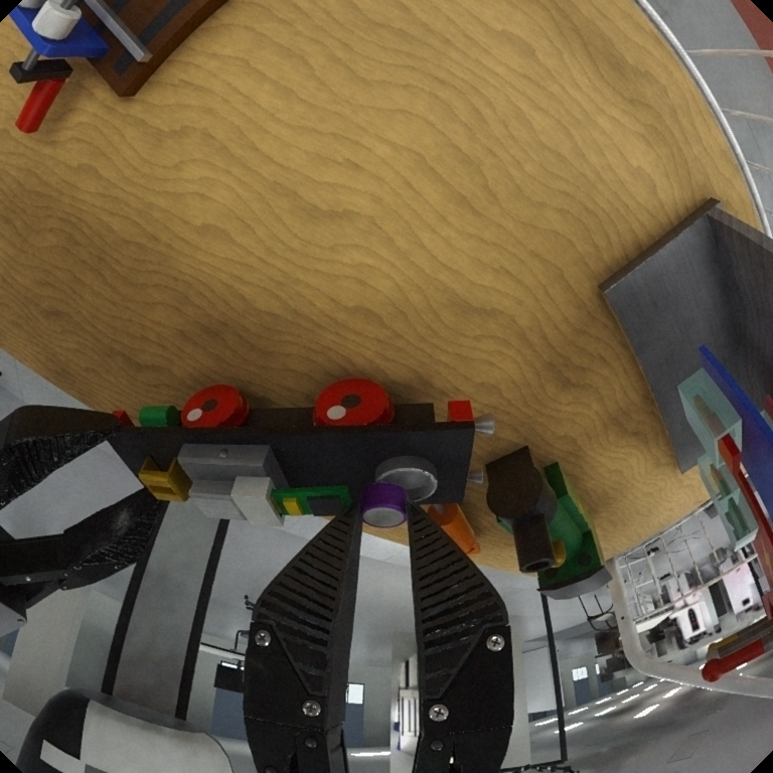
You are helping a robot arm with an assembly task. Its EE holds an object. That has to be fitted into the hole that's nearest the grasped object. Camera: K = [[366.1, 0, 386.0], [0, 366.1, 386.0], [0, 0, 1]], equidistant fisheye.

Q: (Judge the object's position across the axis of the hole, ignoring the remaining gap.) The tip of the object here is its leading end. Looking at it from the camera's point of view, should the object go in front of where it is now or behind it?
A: front
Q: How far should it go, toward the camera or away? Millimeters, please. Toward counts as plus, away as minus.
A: +5 mm
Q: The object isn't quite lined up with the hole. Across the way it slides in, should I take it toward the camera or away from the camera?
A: toward
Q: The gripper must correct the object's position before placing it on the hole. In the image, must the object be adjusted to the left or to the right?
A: To the right
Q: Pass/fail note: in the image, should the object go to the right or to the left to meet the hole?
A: To the right
